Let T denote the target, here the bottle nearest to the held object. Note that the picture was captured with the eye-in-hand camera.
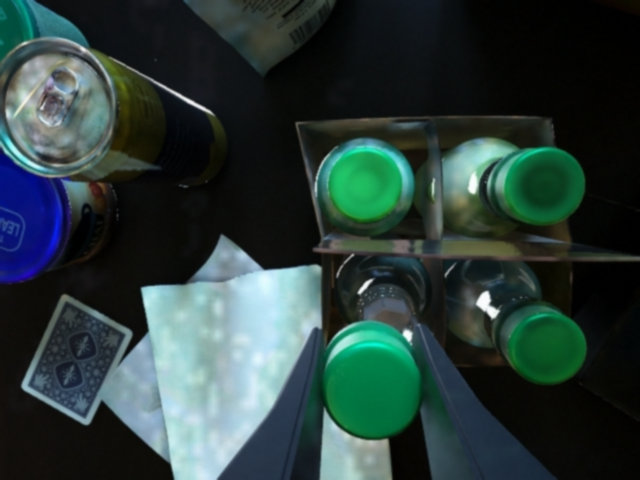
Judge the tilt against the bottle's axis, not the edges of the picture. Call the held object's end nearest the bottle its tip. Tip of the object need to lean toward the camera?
Yes
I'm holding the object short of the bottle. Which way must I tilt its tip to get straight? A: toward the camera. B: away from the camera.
A
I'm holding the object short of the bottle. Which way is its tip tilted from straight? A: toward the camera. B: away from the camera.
B
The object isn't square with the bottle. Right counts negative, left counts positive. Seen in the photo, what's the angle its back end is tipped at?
-2°
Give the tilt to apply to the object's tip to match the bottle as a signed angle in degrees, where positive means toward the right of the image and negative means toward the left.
+2°
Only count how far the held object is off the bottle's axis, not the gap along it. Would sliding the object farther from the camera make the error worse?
No
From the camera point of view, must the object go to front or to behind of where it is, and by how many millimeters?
To behind, 1.4 mm
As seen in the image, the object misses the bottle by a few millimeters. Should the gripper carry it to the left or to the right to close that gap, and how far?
To the right, 7.3 mm
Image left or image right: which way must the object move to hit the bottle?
Image right
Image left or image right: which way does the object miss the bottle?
Image left
